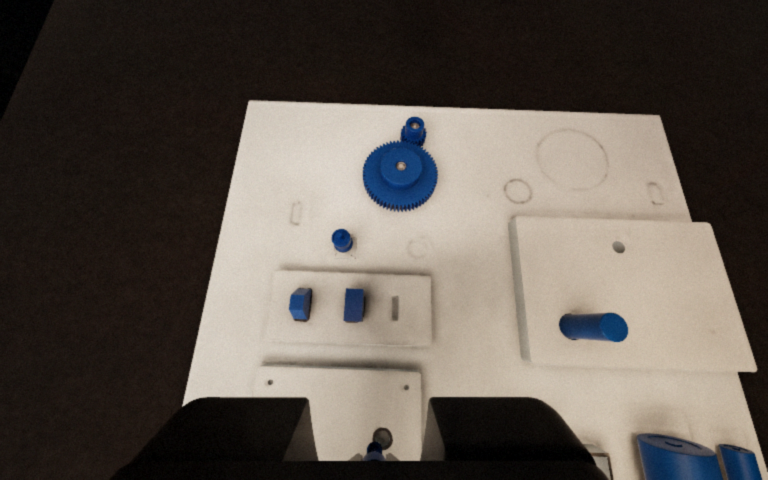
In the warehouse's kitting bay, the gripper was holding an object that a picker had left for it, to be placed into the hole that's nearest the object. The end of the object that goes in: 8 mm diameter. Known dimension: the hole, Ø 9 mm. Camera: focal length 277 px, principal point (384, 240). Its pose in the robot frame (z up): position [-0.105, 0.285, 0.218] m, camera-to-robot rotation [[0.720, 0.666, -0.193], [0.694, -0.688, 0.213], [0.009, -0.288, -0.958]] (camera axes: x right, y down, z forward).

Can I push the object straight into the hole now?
No. Shift the object 4.5 mm right and 5.8 mm to the far side. Then push it straight in.
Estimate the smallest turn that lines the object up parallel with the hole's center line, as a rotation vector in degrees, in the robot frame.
[0, -1, 0]
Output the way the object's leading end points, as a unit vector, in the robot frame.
[-0.02, 0.01, -1.00]
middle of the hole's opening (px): (382, 438)
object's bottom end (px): (374, 449)
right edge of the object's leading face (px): (382, 450)
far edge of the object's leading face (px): (374, 459)
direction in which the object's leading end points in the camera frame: [-0.02, 0.27, 0.96]
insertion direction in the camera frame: [-0.01, 0.29, 0.96]
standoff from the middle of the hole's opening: 31.6 mm
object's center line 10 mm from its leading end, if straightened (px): (374, 458)
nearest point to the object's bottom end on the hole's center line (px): (382, 463)
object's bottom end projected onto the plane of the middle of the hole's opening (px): (375, 428)
